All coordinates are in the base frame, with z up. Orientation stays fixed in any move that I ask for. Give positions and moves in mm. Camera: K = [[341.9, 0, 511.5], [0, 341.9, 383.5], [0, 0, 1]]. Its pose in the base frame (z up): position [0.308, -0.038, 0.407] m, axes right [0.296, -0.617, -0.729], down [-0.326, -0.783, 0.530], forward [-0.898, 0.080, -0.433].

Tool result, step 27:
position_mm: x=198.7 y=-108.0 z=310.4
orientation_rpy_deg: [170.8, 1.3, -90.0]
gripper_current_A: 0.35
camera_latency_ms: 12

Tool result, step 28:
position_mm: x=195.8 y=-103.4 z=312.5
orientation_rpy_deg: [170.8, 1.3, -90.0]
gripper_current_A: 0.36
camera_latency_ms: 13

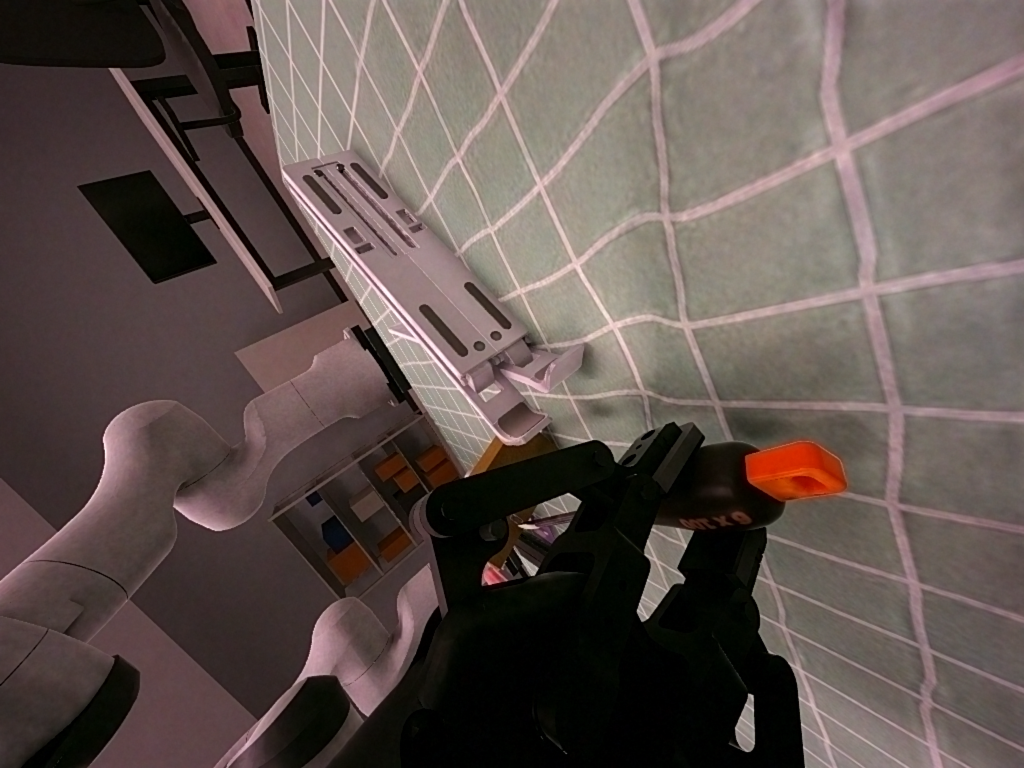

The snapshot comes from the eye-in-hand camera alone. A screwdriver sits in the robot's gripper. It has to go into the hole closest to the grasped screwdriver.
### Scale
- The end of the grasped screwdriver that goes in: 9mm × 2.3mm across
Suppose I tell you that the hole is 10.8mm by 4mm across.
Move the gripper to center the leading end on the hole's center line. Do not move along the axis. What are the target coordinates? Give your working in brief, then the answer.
Now at x=195.8 y=-103.4 z=312.5
Move by x=0.9 y=2.6 z=-1.7
x: 195.8 + 0.9 = 196.7
y: -103.4 + 2.6 = -100.8
z: 312.5 - 1.7 = 310.8
Final answer: x=196.7 y=-100.8 z=310.8
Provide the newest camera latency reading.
13 ms
